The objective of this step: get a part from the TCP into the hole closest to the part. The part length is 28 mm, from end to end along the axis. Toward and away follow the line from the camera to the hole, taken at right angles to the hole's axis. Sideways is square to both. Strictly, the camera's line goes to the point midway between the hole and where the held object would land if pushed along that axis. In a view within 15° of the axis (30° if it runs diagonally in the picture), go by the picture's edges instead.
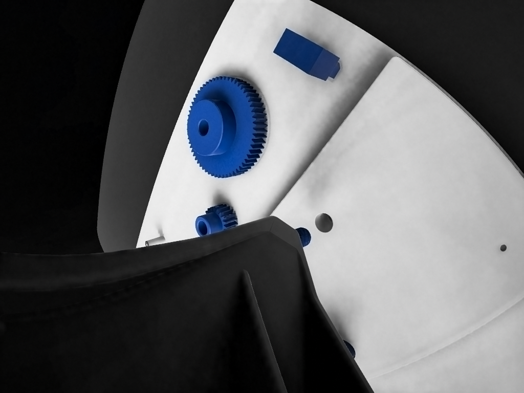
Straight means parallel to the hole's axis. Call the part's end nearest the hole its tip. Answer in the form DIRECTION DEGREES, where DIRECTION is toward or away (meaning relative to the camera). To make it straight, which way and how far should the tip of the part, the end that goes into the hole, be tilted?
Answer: toward 13
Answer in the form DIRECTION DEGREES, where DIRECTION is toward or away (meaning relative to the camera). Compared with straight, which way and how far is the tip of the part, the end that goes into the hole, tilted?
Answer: away 13
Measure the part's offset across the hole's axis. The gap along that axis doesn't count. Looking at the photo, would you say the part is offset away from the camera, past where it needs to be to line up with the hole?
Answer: Yes
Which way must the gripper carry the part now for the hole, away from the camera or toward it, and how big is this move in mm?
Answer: Toward the camera, 3.4 mm.
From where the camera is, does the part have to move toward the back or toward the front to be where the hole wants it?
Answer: front
